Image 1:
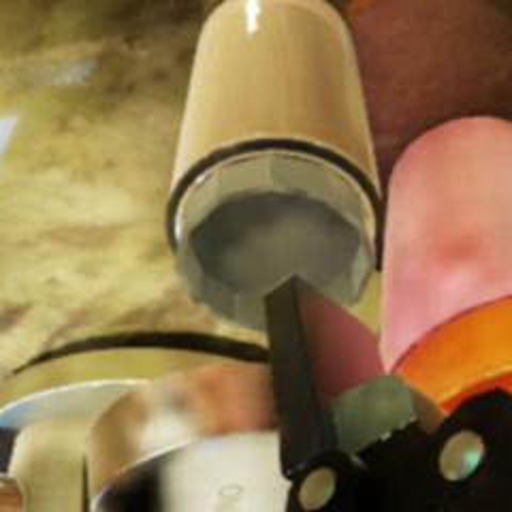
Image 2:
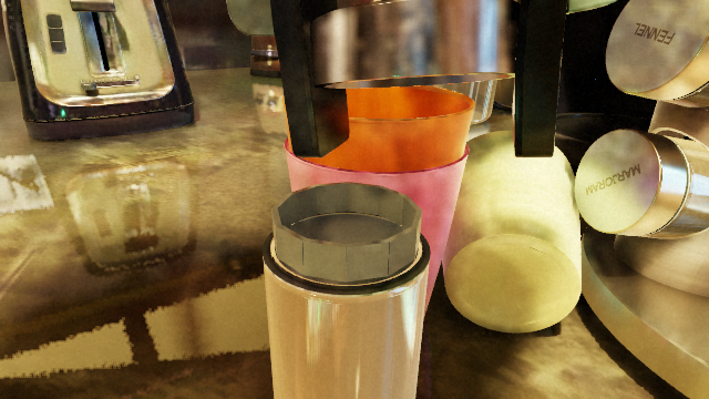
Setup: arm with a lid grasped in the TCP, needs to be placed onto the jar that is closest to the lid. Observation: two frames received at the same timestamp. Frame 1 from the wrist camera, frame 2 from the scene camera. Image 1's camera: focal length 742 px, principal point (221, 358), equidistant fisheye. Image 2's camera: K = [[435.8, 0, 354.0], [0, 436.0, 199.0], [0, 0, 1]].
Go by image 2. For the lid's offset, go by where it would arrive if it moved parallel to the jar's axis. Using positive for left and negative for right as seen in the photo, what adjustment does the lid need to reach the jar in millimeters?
+15 mm
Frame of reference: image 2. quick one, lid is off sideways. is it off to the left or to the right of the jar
to the right
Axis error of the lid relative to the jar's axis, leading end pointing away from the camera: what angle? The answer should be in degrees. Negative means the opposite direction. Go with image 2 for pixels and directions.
-12
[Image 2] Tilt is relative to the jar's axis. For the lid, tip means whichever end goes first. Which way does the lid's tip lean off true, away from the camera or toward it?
Toward
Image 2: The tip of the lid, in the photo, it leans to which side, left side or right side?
right
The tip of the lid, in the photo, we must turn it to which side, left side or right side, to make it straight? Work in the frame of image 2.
left
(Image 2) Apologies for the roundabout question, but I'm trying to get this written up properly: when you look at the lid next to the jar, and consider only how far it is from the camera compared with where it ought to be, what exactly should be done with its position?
Move it farther from the camera
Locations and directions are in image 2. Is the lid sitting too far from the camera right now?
No
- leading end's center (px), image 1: (214, 442)
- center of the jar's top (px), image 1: (274, 265)
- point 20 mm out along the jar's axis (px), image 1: (274, 347)
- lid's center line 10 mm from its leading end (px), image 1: (223, 493)
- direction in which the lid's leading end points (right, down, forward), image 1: [-0.16, -0.77, 0.62]
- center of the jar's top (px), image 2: (347, 209)
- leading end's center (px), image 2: (415, 82)
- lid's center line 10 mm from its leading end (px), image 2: (414, 32)
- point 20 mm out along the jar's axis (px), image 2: (347, 131)
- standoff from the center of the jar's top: 3.2 cm
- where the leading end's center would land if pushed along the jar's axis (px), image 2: (405, 216)
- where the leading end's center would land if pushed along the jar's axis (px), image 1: (224, 306)
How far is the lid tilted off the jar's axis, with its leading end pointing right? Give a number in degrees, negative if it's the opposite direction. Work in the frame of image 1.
-12
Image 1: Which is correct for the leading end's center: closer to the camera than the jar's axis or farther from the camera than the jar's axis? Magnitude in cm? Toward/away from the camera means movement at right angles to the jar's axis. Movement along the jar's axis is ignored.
farther, 1.1 cm
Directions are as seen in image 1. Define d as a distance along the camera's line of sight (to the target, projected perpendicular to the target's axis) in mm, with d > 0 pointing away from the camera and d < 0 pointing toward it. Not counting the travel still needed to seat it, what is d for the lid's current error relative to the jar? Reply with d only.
11
